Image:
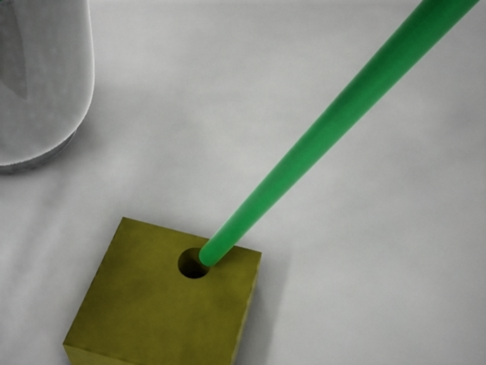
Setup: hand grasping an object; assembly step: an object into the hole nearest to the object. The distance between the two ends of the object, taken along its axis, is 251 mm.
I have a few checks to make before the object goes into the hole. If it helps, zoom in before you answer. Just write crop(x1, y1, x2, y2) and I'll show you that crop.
crop(160, 200, 260, 300)
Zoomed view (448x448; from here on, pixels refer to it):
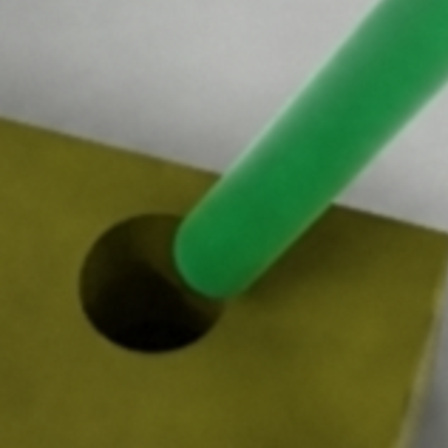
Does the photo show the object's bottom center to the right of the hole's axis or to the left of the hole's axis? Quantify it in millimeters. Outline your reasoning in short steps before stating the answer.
Bottom at [218, 251], hole at [155, 281]
Gap along the axis ≈ 3.2 mm
Pushed straight in, it lands at [217, 271]
Its miss has a component of 61.8 px to the right
Scale that way ≈ 12.01 px/mm
Offset = 61.8 / 12.01 = 5.1 mm
Answer: right, 5.1 mm
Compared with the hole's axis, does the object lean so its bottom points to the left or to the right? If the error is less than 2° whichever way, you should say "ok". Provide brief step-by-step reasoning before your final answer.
Bottom at [218, 251]
30 mm back along its center line: [344, 118]
If it were straight, that would be at [223, 39]
The difference has a component of 120.6 px to the right
At about 13.57 px/mm, that's 120.6 / 13.57 = 8.9 mm
Its upper end leans asin(8.9 / 30) = 17° that way, so its bottom points to the left
Answer: left
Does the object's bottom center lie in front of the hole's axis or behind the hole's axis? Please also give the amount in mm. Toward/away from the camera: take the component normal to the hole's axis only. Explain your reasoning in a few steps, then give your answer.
Bottom at [218, 251], hole at [155, 281]
Gap along the axis ≈ 3.2 mm
Pushed straight in, it lands at [217, 271]
Its miss has a component of 10.8 px away from the viewer
Scale that way ≈ 10.48 px/mm
Offset = 10.8 / 10.48 = 1.0 mm
Answer: behind, 1.0 mm
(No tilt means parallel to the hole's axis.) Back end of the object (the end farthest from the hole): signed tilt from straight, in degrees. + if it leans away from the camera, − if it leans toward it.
-11°
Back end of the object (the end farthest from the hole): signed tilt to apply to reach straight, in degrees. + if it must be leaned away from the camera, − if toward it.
11°
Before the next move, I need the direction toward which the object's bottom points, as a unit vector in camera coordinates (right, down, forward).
[-0.36, 0.43, 0.83]
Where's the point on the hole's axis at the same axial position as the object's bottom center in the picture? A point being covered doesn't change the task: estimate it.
[155, 262]
